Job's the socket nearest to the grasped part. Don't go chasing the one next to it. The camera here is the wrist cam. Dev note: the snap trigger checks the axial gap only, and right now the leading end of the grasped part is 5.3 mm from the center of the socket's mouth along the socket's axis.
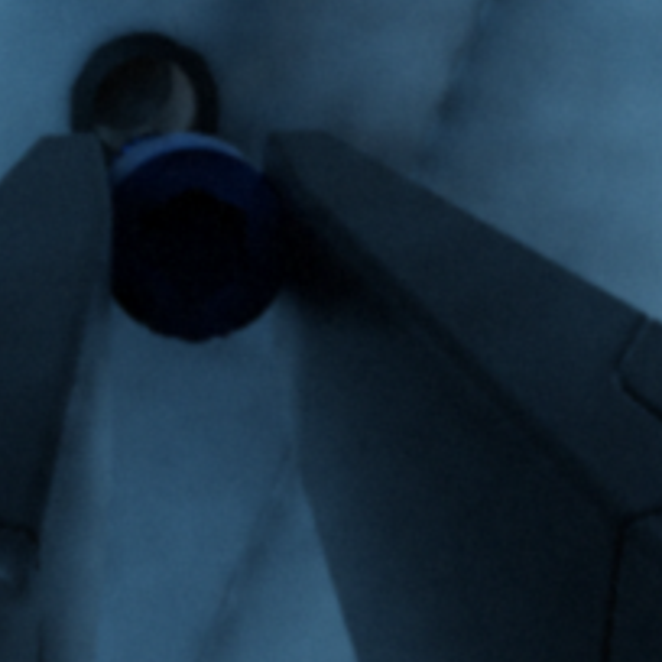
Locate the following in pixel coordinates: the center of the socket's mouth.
x=145, y=108
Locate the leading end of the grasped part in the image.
x=156, y=180
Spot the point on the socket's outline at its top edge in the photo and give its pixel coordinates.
x=145, y=56
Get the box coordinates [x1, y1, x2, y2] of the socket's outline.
[93, 56, 196, 159]
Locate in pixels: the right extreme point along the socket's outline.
x=197, y=106
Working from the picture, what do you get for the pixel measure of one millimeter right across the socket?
11.8
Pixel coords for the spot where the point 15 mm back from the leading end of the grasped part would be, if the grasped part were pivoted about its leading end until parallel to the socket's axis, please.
x=197, y=240
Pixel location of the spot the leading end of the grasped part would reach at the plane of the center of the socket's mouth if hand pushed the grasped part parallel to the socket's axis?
x=144, y=162
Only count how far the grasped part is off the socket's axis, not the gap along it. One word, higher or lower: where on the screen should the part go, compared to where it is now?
higher
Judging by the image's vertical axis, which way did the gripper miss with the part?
Down
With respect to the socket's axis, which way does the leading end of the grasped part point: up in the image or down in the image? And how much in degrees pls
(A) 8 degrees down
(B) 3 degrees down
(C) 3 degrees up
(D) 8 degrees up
A
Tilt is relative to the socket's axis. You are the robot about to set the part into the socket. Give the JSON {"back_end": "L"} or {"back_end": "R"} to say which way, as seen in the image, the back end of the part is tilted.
{"back_end": "L"}
